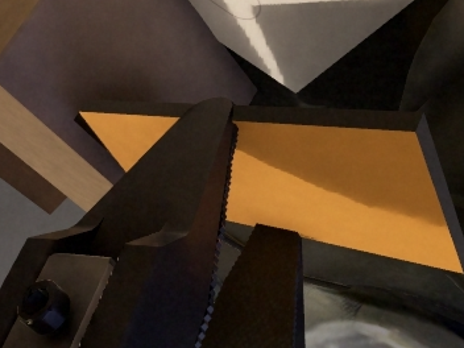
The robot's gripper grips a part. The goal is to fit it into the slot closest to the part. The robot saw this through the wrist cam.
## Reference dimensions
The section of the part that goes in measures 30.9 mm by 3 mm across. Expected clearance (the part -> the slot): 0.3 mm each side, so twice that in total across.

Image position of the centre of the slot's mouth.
[126, 158]
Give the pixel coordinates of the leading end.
[118, 154]
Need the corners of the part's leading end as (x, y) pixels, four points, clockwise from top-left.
[81, 99], [157, 192], [150, 203], [73, 111]
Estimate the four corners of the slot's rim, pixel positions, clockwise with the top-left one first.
[82, 105], [172, 191], [164, 204], [73, 120]
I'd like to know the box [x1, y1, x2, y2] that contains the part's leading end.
[73, 99, 157, 203]
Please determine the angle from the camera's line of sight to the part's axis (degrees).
45.2
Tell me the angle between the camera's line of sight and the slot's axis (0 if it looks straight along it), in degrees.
38.2
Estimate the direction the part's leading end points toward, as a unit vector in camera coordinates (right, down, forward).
[-0.69, -0.13, 0.71]
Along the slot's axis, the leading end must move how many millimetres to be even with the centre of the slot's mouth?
4 mm
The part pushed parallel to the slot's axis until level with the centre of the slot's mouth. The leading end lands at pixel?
[107, 153]
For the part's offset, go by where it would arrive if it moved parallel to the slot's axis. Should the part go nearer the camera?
No
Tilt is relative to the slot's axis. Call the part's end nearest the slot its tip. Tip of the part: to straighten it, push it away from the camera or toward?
Away
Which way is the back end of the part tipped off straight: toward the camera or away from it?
The back end is tipped away from the camera.
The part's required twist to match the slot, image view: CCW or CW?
CCW
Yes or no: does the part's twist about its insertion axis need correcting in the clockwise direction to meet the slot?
No
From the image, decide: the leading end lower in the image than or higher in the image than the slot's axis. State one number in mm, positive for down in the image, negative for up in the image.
0
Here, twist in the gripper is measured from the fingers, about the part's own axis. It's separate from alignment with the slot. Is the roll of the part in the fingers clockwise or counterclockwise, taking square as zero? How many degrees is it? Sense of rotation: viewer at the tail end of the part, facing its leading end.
2.1 degrees counterclockwise
